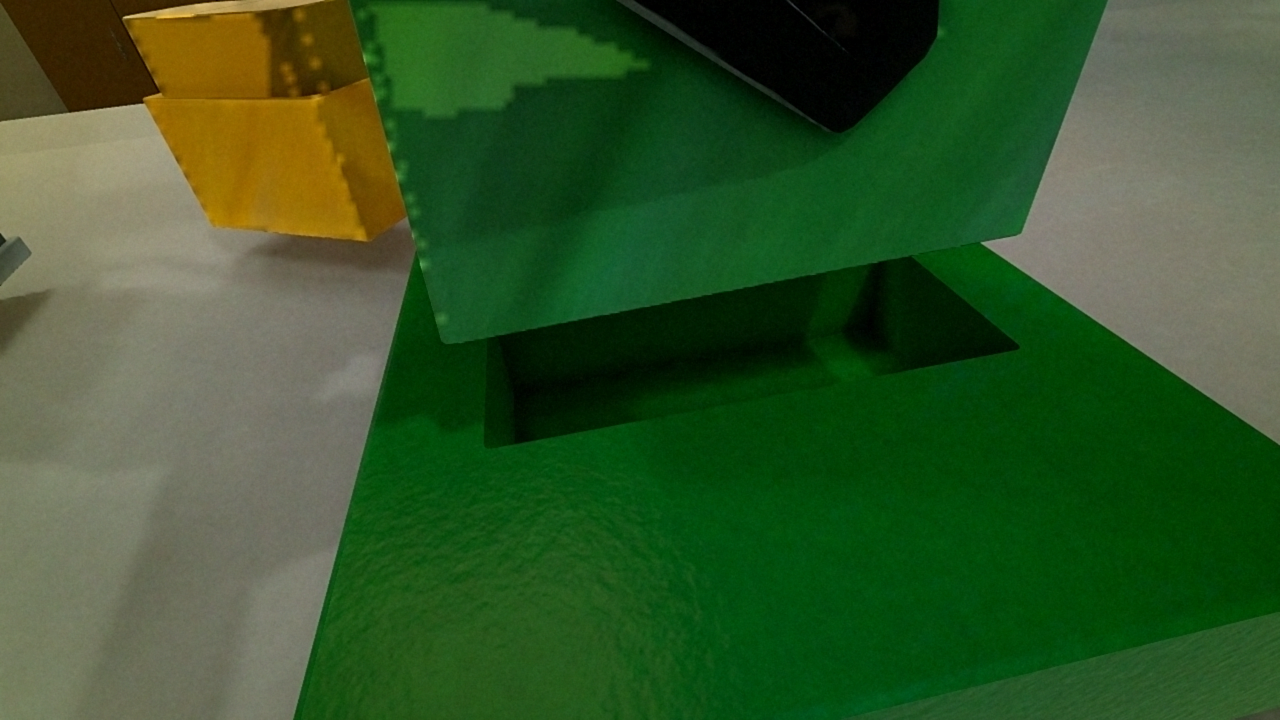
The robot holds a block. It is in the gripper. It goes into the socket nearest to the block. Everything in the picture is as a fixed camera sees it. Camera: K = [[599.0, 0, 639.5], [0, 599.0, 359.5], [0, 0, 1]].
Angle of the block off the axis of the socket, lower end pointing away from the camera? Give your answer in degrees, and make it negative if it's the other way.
-1
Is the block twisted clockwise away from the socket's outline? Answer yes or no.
No
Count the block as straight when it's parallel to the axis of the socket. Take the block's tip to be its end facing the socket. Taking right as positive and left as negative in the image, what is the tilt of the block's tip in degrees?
-3°
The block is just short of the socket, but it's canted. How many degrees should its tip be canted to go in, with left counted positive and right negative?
-3°
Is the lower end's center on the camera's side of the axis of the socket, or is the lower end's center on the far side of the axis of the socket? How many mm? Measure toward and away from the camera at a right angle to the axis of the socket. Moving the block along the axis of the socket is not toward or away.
camera's side, 1 mm
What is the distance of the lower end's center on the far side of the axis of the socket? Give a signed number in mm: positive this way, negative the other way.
-1
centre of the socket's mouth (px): (724, 321)
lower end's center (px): (707, 224)
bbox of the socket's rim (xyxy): [483, 235, 1023, 450]
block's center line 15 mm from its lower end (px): (712, 87)
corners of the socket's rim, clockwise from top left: (488, 300), (885, 235), (1023, 348), (483, 450)
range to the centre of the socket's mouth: 8.1 cm
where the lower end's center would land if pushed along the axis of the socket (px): (708, 327)
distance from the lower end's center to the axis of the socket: 2 mm
